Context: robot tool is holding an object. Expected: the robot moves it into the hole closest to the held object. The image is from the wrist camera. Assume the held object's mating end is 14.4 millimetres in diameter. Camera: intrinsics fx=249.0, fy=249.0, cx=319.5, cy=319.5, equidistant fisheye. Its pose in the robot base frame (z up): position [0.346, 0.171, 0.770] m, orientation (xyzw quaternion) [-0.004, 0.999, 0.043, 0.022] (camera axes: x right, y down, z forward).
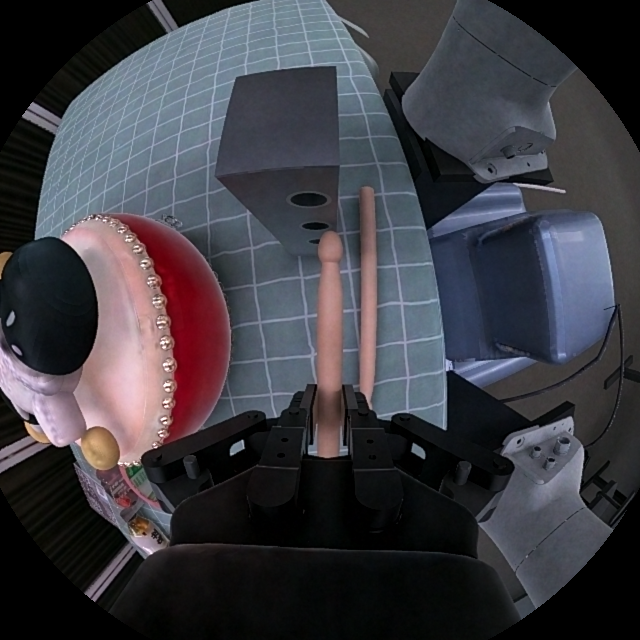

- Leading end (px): [330, 231]
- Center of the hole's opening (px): [315, 226]
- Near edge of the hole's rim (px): [315, 222]
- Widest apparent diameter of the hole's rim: 27 px
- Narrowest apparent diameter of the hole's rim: 8 px
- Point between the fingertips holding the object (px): [329, 403]
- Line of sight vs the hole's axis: 73°
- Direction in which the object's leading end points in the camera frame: [0.00, -0.99, -0.12]
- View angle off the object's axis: 77°
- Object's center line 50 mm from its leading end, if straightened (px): [330, 318]
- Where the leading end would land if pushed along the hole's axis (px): [330, 225]
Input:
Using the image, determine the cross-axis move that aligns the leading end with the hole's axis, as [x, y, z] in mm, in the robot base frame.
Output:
[8.7, 0.0, -2.0]
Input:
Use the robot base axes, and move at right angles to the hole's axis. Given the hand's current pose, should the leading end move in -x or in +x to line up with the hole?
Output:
+x
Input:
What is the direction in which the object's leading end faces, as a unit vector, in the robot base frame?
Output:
[0.00, -1.00, 0.04]
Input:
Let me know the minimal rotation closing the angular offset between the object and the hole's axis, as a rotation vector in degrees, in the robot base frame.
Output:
[2, 0, 0]
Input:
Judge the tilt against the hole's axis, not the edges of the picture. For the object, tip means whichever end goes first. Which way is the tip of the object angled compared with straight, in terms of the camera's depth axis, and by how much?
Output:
Toward the camera, 2°
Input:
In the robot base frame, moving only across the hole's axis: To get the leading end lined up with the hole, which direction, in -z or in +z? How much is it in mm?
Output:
-z, 2 mm
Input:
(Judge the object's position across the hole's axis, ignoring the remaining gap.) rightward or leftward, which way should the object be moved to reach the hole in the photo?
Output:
leftward
